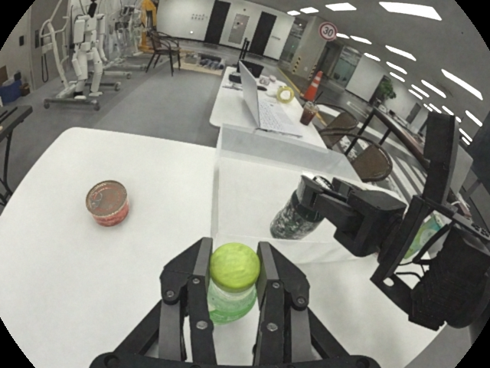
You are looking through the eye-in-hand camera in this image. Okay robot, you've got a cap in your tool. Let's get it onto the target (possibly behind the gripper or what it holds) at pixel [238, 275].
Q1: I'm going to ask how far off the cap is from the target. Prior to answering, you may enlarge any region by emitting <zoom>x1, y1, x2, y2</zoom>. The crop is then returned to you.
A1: <zoom>190, 230, 290, 330</zoom>
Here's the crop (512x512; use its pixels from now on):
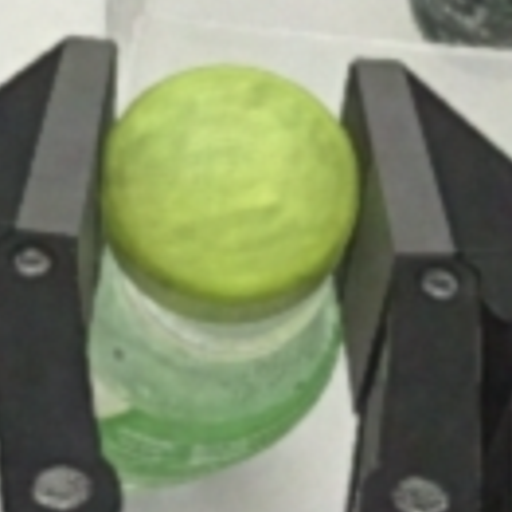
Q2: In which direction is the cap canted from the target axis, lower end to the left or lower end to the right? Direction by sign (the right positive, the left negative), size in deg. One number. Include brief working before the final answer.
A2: Lower end at [225, 206]
10 mm back along its center line: [230, 177]
If it were straight, that would be at [245, 179]
The difference has a component of 15.4 px to the left
At about 8.55 px/mm, that's 15.4 / 8.55 = 1.8 mm
Its tail end leans asin(1.8 / 10) = 10° that way, so its lower end points to the right
Answer: 10
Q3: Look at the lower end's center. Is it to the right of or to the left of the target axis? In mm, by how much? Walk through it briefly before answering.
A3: Lower end at [225, 206], target at [248, 235]
Gap along the axis ≈ 13.8 mm
Pushed straight on, it lands at [201, 237]
Its miss has a component of 47.1 px to the left
Scale that way ≈ 7.21 px/mm
Offset = 47.1 / 7.21 = 6.5 mm
Answer: left, 6.5 mm
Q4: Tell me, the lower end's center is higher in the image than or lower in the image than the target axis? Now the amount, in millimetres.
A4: lower, 1.0 mm
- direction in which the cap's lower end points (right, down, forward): [-0.10, 0.71, 0.70]
